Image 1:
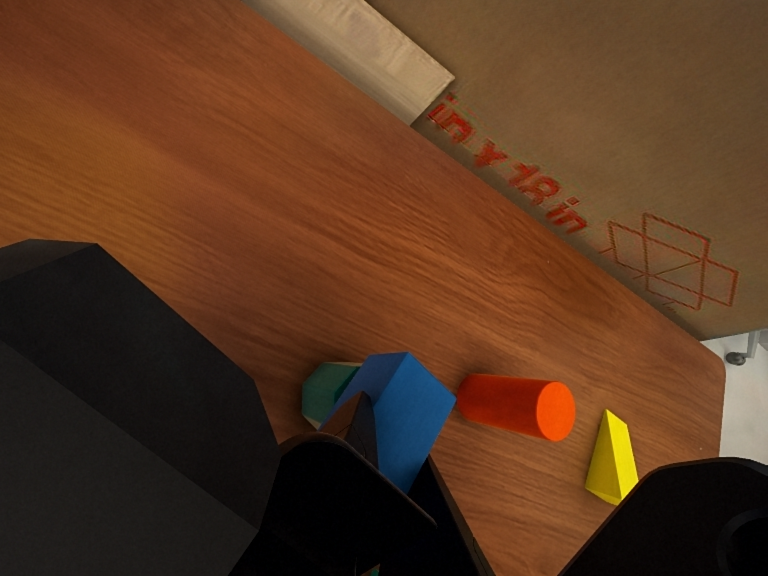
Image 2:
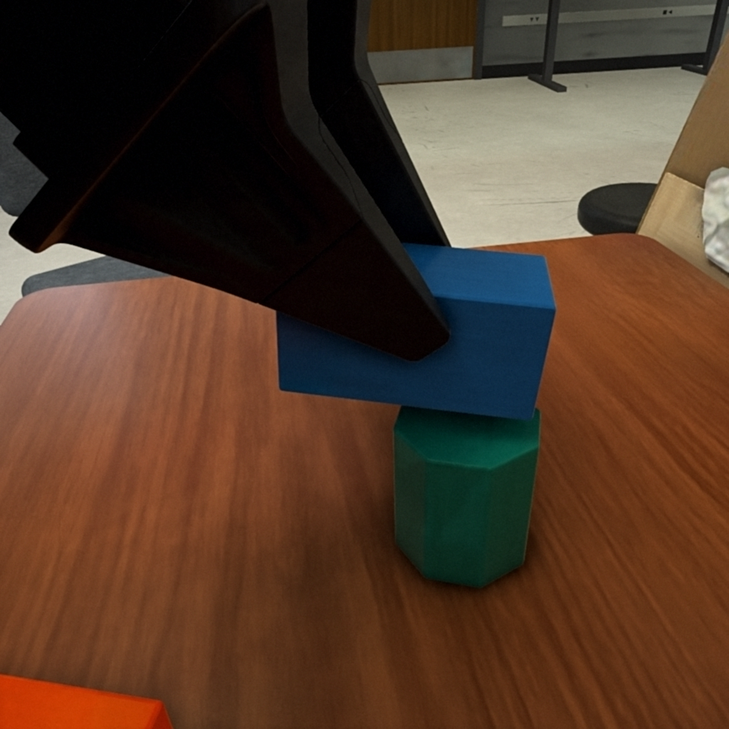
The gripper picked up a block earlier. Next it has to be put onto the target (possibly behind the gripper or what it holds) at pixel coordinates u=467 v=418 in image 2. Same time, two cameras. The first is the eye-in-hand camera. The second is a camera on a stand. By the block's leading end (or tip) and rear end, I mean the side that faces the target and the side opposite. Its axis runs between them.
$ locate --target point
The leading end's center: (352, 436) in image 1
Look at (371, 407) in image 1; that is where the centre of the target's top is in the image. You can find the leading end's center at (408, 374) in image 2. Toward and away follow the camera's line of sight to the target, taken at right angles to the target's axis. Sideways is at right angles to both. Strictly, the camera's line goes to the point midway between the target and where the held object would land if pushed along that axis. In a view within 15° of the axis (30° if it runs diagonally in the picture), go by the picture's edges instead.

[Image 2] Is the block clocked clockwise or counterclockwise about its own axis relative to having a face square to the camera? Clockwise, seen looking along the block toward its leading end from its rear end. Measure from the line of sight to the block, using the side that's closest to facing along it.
Clockwise
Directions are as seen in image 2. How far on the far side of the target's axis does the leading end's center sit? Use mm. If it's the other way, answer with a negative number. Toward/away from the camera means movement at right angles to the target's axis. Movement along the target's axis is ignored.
+5.4
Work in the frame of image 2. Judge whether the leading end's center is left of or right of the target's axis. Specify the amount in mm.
14.9 mm left
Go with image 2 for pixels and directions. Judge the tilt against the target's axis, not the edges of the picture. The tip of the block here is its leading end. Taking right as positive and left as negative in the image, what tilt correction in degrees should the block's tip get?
4°
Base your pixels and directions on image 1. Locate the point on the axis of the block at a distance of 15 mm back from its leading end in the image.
(371, 441)
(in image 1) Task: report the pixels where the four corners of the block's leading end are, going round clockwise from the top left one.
(368, 353), (413, 395), (334, 529), (276, 488)
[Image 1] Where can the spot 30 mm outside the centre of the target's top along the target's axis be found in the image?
(410, 419)
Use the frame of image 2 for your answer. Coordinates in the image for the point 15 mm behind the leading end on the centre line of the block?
(412, 321)
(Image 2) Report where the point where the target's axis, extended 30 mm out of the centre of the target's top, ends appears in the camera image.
(473, 311)
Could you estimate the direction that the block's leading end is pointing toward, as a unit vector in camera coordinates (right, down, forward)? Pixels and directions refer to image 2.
[-0.04, 0.84, 0.53]
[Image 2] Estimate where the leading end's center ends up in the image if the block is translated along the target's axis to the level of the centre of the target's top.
(408, 404)
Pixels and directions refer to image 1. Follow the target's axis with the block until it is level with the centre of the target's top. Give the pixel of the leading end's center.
(343, 432)
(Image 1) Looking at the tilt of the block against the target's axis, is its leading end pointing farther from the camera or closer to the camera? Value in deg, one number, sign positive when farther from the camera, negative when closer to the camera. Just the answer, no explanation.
-1
